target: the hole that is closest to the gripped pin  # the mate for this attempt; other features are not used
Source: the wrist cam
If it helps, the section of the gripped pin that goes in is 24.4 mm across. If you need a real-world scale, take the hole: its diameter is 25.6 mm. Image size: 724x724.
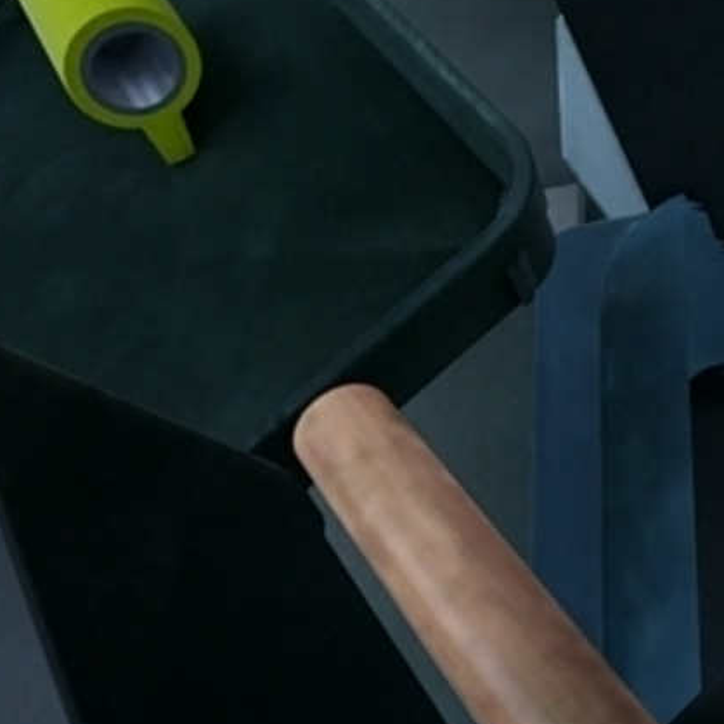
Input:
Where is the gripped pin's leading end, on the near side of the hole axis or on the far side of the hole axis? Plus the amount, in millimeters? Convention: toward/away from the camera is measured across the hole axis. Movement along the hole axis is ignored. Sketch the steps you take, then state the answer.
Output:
Leading end at (338, 421), hole at (135, 70)
Gap along the axis ≈ 147.6 mm
Pushed straight in, it lands at (132, 77)
Its miss has a component of 4.8 px to the far side
Scale that way ≈ 3.09 px/mm
Offset = 4.8 / 3.09 = 1.6 mm
So: far side, 1.6 mm
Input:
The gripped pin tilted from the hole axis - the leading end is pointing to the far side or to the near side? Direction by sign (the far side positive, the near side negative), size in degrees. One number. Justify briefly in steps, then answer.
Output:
If it were straight, the gripped pin would be seen about 57° from end-on
It's seen about 50° from end-on
Its tail end leans 57 - 50 = 7° to the near side, so its leading end points to the far side
So: 7
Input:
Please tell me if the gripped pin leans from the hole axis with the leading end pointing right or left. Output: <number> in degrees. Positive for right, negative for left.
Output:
-4
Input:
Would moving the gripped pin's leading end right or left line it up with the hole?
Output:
right
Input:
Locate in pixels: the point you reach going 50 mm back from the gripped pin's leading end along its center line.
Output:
(453, 575)
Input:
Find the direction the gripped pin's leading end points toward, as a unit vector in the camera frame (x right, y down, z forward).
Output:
[-0.58, -0.61, 0.54]
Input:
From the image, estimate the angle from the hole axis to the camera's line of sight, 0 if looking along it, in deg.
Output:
33°
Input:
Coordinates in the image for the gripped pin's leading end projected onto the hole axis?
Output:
(344, 414)
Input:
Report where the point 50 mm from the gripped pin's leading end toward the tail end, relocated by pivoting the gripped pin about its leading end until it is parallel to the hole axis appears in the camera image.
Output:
(444, 597)
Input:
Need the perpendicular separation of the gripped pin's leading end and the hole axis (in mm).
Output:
2.4 mm
